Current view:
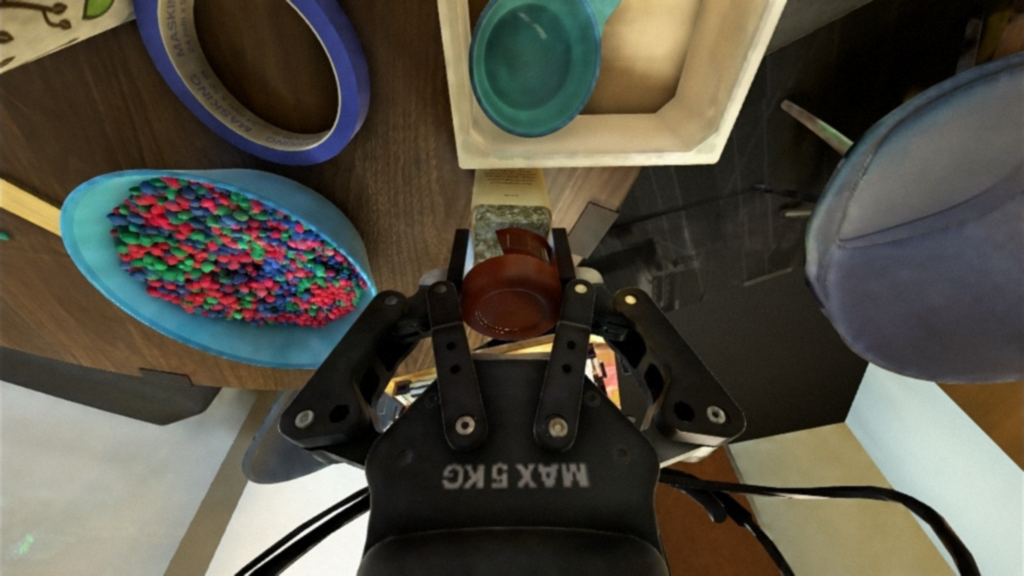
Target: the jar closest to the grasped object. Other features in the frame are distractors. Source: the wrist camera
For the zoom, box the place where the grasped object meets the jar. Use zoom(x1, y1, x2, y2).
zoom(400, 190, 580, 370)
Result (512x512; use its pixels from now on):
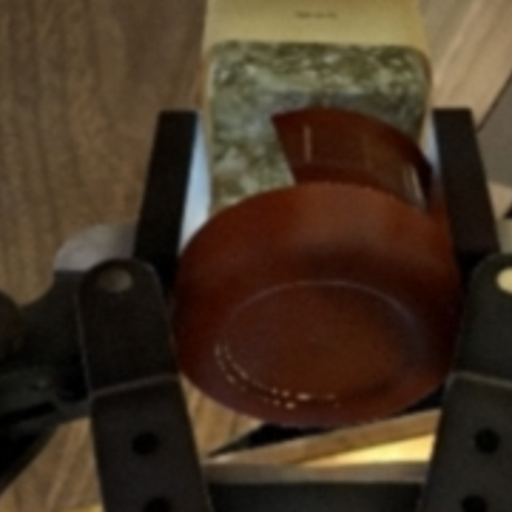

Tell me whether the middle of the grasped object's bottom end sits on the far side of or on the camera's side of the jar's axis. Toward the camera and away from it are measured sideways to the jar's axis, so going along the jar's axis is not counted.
camera's side

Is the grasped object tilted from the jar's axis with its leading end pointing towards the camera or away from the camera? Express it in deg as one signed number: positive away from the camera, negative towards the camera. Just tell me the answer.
-3

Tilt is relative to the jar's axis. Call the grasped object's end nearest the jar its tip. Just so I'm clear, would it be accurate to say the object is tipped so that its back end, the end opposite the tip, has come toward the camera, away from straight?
No
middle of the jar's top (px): (317, 247)
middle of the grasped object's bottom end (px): (317, 287)
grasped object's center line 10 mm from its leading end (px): (318, 337)
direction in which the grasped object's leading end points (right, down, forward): [-0.01, -0.74, 0.67]
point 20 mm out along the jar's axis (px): (320, 334)
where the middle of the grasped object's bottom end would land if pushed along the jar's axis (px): (315, 227)
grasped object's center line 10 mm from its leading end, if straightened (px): (318, 334)
